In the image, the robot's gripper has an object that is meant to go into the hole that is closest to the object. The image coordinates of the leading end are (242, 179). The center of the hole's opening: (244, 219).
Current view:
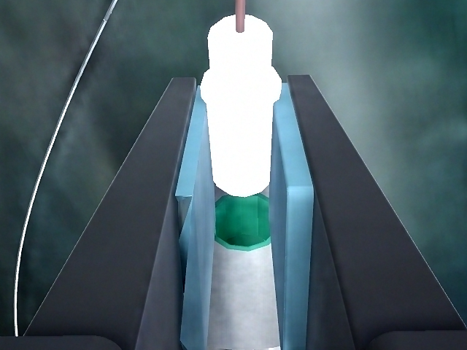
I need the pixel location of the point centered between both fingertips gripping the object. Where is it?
(242, 155)

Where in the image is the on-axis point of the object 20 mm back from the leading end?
(241, 106)

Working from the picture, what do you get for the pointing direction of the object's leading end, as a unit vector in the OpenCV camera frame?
[0.03, 0.63, 0.78]

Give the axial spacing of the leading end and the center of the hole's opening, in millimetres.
8.2 mm

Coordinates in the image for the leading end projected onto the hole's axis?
(243, 192)

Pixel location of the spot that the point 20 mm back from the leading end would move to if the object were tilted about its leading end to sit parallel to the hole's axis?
(239, 98)

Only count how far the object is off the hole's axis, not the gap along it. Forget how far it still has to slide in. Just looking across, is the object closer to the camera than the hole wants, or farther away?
farther away

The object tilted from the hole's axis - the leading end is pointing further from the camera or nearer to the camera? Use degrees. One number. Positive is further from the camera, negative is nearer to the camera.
6

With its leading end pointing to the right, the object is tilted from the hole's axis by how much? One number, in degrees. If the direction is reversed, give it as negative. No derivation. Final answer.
-1
